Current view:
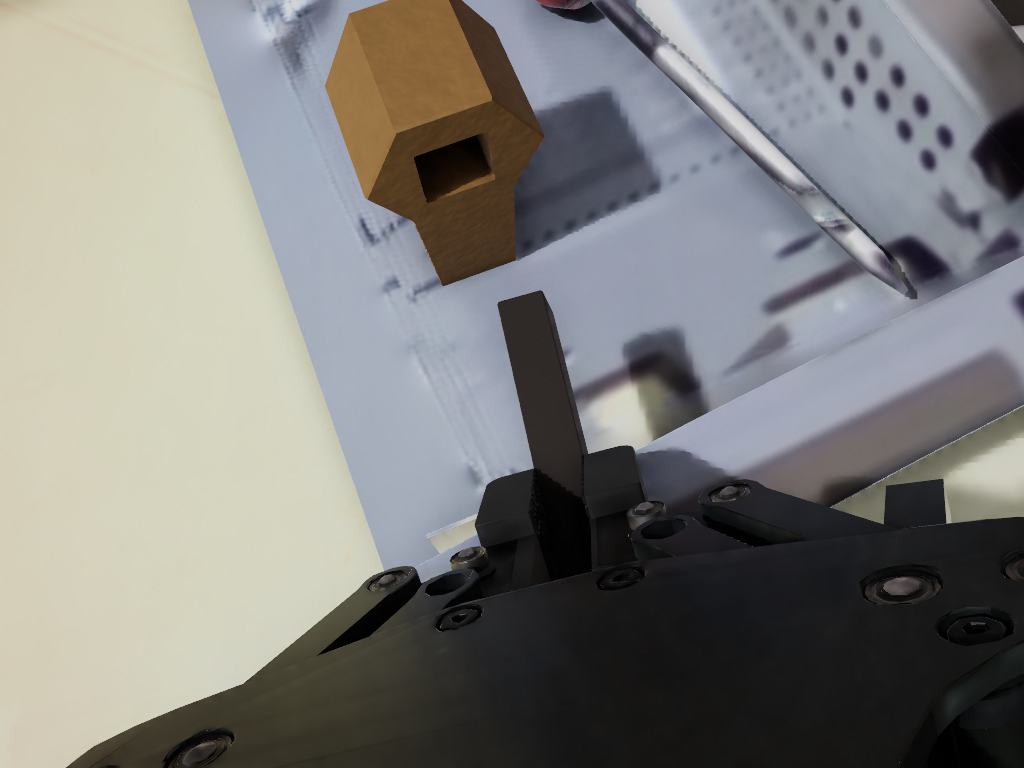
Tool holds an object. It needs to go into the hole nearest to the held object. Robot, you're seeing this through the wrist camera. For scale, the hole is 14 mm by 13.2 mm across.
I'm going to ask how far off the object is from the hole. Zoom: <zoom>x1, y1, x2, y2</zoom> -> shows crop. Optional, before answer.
<zoom>280, 30, 730, 480</zoom>
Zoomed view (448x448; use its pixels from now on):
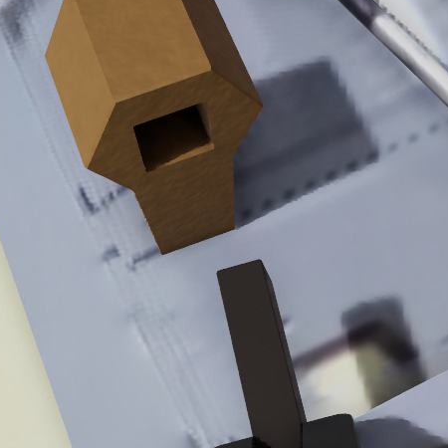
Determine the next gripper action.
Swing the object's back end 9° right, pivoting on its leading end. Roll it 10° clockwise, as seen from its back end. Shift the object 2 mm left and 3 mm toward the camera. Then slide it straight in.
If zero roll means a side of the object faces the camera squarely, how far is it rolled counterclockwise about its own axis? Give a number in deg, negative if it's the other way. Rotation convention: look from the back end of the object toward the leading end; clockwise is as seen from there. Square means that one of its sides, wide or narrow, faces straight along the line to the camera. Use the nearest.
8
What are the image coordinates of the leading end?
(244, 275)
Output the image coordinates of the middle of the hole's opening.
(175, 138)
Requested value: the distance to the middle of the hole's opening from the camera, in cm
16.9 cm
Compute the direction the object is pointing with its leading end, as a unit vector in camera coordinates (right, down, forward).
[-0.19, -0.90, 0.39]
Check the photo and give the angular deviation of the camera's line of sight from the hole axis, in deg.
54°
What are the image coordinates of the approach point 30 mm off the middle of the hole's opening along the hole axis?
(233, 280)
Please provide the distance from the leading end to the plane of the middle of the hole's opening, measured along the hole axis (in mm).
29 mm
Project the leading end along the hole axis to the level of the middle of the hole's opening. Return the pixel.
(188, 141)
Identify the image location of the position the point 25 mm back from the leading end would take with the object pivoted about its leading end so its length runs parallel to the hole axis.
(299, 407)
